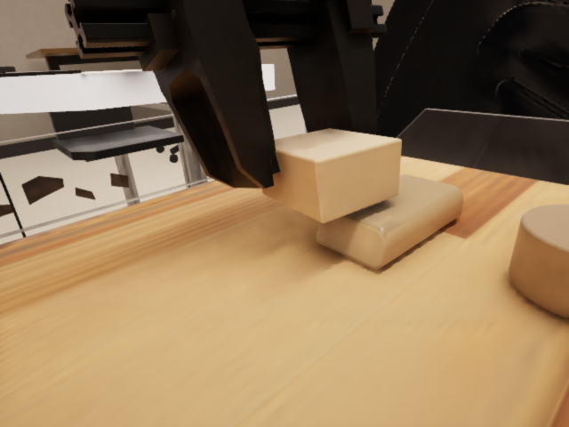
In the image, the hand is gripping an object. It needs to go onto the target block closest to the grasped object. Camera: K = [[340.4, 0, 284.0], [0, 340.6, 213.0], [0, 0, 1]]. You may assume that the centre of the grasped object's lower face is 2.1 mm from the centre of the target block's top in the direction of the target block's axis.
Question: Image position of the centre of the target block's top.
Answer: (395, 195)
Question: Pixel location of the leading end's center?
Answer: (327, 195)
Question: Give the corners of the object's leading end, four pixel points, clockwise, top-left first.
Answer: (261, 194), (330, 174), (399, 196), (323, 225)
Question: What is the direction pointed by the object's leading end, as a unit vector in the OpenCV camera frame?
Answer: [0.07, 0.92, 0.40]
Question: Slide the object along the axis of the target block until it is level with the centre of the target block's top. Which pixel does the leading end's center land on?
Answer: (327, 202)
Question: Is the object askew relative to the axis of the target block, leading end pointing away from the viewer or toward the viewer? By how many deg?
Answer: Toward, 1°
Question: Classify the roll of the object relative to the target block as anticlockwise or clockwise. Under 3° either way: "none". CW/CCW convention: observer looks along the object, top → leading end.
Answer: Clockwise
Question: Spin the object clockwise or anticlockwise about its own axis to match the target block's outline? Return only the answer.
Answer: Anticlockwise
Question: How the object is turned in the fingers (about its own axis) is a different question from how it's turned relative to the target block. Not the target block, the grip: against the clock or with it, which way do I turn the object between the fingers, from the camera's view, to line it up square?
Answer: against
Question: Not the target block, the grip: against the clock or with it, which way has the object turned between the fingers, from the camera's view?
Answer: with
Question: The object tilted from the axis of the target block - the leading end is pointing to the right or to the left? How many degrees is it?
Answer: Right, 1°
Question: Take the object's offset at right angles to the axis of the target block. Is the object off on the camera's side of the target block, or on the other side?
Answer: the camera's side
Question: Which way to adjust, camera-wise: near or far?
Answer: Far.
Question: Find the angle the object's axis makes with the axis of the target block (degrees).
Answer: 1°
